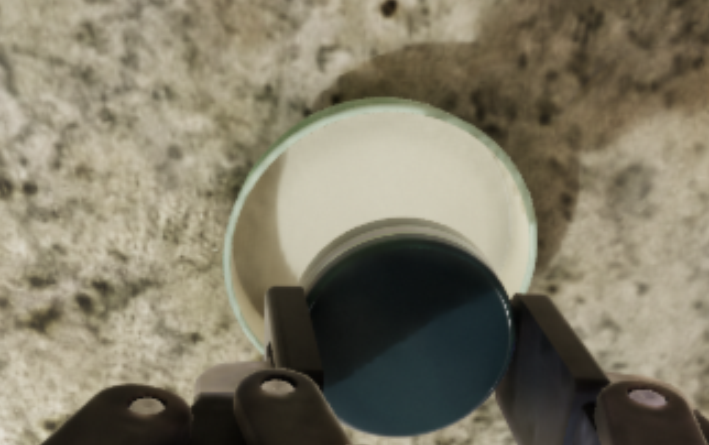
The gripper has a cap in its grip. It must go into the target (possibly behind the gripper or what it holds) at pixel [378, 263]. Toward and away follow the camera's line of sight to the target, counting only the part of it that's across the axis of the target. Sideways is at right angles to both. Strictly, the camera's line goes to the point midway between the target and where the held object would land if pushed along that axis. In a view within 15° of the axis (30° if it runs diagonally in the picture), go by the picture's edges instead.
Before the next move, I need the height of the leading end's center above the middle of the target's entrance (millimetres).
39.9 mm
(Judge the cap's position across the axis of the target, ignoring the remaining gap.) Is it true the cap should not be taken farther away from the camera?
No
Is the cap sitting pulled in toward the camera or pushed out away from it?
Pulled in toward the camera, 5.5 mm.
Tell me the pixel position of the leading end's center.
(394, 316)
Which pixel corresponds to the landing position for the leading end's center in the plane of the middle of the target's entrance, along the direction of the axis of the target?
(369, 243)
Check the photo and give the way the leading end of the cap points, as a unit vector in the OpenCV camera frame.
[0.05, -0.47, 0.88]
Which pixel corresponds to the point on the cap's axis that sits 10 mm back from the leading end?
(401, 339)
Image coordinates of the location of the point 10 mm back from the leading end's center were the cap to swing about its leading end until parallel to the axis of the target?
(402, 339)
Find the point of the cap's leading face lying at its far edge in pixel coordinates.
(423, 401)
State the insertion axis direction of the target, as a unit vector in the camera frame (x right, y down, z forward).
[0.03, -0.48, 0.88]
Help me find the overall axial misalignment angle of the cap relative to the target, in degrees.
1.3 degrees
